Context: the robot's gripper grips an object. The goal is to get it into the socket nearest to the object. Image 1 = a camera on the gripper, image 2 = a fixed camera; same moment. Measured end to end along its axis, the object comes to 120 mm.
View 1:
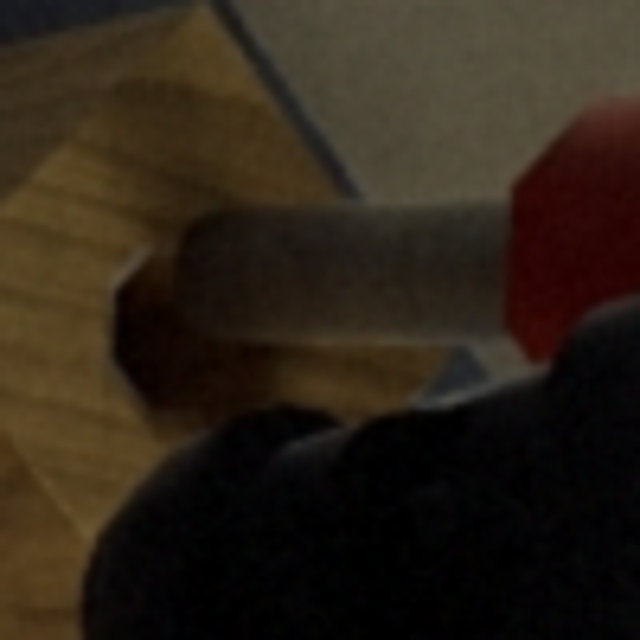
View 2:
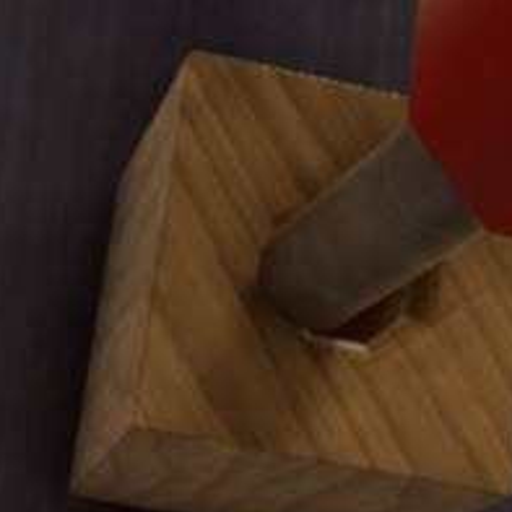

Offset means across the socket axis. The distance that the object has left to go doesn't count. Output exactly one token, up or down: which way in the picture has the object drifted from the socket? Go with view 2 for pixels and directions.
down

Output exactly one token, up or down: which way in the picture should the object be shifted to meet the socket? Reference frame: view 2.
up

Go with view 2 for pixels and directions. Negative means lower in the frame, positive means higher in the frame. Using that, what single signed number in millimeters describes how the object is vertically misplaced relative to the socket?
-1.0 mm

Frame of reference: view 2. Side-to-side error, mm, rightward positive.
-3.7 mm

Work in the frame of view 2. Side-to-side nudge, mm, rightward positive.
3.7 mm

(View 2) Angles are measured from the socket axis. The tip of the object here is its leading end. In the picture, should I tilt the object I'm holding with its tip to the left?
No

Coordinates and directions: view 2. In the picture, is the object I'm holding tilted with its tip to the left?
Yes
